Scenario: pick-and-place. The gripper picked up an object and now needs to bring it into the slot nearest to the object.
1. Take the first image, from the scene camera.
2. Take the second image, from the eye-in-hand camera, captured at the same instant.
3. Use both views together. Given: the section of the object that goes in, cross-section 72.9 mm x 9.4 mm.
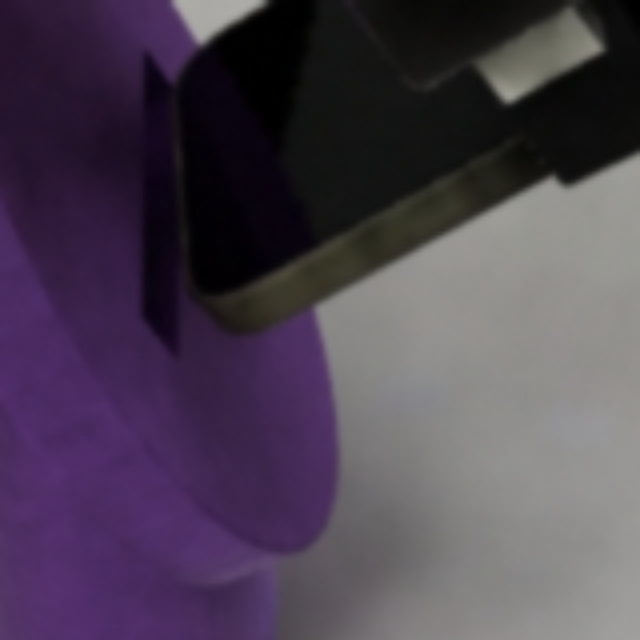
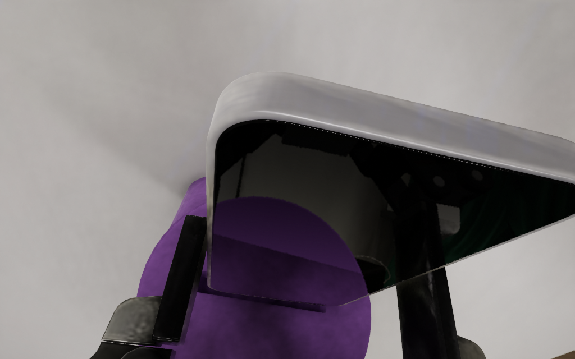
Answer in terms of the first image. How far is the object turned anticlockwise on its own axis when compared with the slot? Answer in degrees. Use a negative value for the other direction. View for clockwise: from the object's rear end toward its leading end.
1
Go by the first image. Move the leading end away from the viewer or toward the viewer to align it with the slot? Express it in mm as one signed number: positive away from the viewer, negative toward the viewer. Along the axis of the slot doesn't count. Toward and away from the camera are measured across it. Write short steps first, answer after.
The first image: leading end at [189, 204], slot at [160, 196]
The second image: leading end at [275, 290], slot at [263, 292]
Let g be the gap along the axis, d the offset away from the first image's camera, and s the offset downward in the first image
s ≈ 3.2 mm
In the first image it looks 4.0 mm out along the axis: 0.95 g + 0.32 d = 4.0
In the second image it looks 4.3 mm across the axis (right is positive): -1.0 d + 0.04 s = 4.3
Solving: g = 5.6 mm, d = -4.2 mm
Answer: 4.2
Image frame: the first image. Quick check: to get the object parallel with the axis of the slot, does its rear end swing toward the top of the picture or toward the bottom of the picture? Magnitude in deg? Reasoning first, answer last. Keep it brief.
Leading end at [189, 204]
30 mm back along its center line: [337, 118]
If it were straight, that would be at [344, 131]
The difference has a component of 13.9 px toward the top of the picture
At about 6.06 px/mm, that's 13.9 / 6.06 = 2.3 mm
Its rear end leans asin(2.3 / 30) = 4° that way, so its leading end points toward the bottom of the picture
Answer: down, 4°
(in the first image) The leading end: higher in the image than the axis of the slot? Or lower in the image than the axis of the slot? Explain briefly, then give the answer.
Leading end at [189, 204], slot at [160, 196]
Gap along the axis ≈ 5.6 mm
Pushed straight in, it lands at [161, 217]
Its miss has a component of 18.8 px toward the bottom of the picture
Scale that way ≈ 5.86 px/mm
Offset = 18.8 / 5.86 = 3.2 mm
Answer: lower
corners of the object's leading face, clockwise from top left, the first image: [166, 82], [196, 117], [214, 336], [182, 301]
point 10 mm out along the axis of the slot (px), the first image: [210, 173]
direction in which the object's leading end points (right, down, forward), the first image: [-0.83, 0.42, 0.36]
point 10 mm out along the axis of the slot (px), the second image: [267, 287]
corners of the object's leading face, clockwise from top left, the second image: [222, 274], [327, 289], [326, 306], [218, 291]
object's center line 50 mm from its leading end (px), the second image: [296, 269]
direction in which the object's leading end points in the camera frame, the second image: [-0.21, 0.48, 0.85]
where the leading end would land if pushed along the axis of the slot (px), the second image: [272, 293]
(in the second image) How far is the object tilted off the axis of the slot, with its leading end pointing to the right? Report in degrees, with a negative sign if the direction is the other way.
2
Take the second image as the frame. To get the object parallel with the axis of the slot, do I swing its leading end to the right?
no
